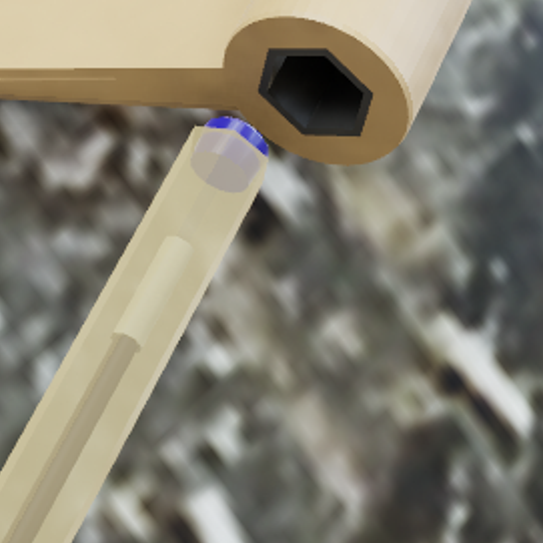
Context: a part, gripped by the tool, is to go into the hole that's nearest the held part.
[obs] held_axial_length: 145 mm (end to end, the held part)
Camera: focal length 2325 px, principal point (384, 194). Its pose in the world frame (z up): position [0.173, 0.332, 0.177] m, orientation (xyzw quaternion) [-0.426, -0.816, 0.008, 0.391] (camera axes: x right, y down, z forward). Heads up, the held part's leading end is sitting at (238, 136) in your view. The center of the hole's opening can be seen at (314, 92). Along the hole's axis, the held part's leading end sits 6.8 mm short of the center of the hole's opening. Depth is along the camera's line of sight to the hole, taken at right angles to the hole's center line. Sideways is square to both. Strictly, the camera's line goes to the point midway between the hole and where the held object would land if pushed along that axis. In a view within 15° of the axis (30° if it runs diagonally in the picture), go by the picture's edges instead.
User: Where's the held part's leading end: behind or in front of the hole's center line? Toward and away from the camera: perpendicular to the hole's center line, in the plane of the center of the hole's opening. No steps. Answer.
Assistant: Behind
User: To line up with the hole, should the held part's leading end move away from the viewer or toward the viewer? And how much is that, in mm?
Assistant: 1.9 mm toward
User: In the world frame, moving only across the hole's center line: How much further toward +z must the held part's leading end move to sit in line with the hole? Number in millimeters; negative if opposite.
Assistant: 3.1
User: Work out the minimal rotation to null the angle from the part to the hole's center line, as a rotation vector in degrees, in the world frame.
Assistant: [0, -8, -3]
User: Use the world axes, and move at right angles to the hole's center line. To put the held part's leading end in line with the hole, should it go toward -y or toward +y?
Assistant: +y
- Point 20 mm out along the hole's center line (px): (227, 256)
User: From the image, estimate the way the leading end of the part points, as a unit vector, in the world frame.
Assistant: [-0.99, -0.05, 0.13]
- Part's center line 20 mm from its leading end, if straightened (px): (144, 306)
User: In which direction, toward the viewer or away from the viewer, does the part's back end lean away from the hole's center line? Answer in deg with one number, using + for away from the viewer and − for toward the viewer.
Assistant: 8.1
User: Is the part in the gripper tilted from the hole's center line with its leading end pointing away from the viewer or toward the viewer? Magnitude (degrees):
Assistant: 8.1 degrees toward
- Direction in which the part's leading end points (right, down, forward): [0.37, -0.76, 0.53]
